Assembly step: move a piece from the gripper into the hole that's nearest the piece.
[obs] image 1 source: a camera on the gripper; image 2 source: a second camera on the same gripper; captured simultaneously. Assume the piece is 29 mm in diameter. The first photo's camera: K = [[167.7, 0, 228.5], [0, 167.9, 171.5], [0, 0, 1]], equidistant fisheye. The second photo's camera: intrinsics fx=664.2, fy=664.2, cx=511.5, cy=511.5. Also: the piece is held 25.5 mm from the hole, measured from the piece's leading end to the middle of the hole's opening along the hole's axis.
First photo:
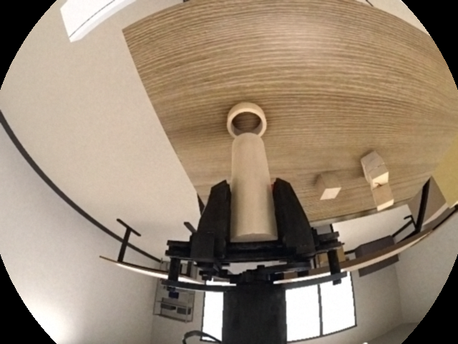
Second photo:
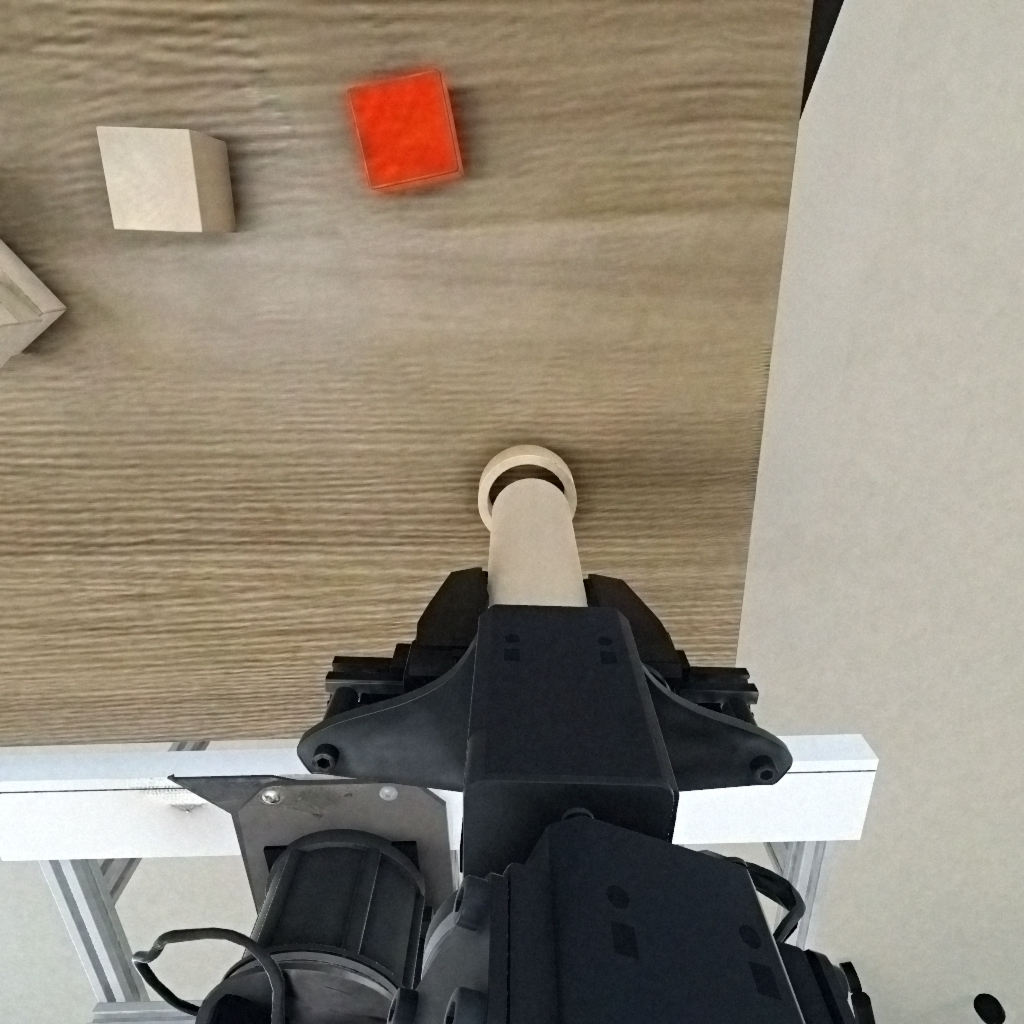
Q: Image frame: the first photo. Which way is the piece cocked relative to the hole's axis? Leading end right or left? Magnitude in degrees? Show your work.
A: Leading end at x=247, y=145
50 mm back along its center line: x=251, y=188
If it were straight, that would be at x=250, y=189
The difference has a component of 0.7 px right
At about 1.39 px/mm, that's 0.7 / 1.39 = 0.5 mm
Its rear end leans asin(0.5 / 50) = 1° that way, so its leading end points left
So: left, 1°

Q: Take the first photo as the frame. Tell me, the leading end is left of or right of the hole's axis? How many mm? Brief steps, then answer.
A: Leading end at x=247, y=145, hole at x=246, y=125
Gap along the axis ≈ 25.5 mm
Pushed straight in, it lands at x=246, y=130
Its miss has a component of 0.4 px left
Scale that way ≈ 0.97 px/mm
Offset = 0.4 / 0.97 = 0.4 mm
So: left, 0.4 mm

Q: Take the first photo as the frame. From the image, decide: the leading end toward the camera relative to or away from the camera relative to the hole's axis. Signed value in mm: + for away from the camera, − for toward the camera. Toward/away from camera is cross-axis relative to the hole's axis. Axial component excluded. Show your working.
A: The first photo: leading end at x=247, y=145, hole at x=246, y=125
The second photo: leading end at x=530, y=514, hole at x=527, y=502
Let g be the gap along the axis, d the offset away from the first photo's camera, and s the offset to the right in the first photo
s ≈ -0.4 mm
In the first photo it looks 18.2 mm out along the axis: 0.53 g + 0.85 d = 18.2
In the second photo it looks 4.6 mm out along the axis: 0.37 g - 0.92 d - 0.1 s = 4.6
Solving: g = 25.7 mm, d = 5.4 mm
So: 5.4

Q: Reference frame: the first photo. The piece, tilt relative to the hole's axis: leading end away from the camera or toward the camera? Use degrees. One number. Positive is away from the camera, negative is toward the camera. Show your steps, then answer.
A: If it were straight, the piece would be seen about 39° from end-on
It's seen about 38° from end-on
Its rear end leans 39 - 38 = 1° toward the camera, so its leading end points away from the camera
So: 1
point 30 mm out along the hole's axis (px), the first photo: x=248, y=143
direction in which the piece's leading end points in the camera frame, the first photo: [0.03, -0.73, 0.68]
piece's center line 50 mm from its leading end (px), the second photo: x=534, y=580
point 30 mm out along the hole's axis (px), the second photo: x=529, y=532
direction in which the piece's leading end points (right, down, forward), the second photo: [0.00, -0.40, 0.92]
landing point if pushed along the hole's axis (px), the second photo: x=528, y=490
